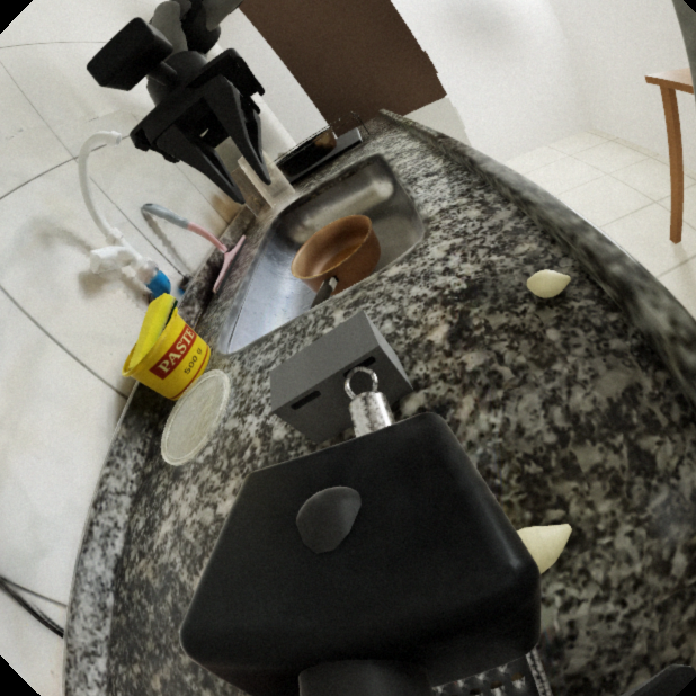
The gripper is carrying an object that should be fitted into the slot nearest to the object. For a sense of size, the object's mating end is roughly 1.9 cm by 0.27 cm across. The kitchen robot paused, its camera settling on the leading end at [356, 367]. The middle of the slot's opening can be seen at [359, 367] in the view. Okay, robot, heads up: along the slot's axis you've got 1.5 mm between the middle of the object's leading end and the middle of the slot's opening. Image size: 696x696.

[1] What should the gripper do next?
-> Swing the object's back end 6 degrees to the near side, pivoting on its leading end. Twist it 13 degrees counterclockwise, as seen from its back end. Move the object 1.8 mm right and 2.4 mm to the far side. Then guide it straight in.
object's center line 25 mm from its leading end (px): [366, 401]
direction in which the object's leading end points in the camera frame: [-0.23, -0.67, 0.71]
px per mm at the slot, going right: 1.7
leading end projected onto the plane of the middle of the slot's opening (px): [355, 365]
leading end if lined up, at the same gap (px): [359, 369]
